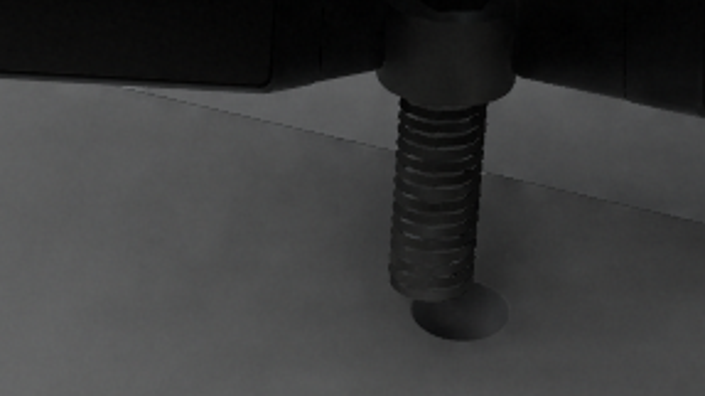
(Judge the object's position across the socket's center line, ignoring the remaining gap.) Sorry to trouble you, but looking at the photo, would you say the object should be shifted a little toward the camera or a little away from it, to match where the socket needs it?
away

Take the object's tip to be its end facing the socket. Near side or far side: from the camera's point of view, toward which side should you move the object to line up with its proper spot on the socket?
Far side

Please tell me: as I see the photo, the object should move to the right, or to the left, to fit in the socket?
To the right

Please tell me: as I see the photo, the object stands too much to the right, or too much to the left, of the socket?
Too much to the left

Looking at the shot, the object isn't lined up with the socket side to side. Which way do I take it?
Right

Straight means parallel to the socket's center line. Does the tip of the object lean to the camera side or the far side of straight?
It leans to the camera side, by 9°.

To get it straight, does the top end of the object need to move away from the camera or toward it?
Toward
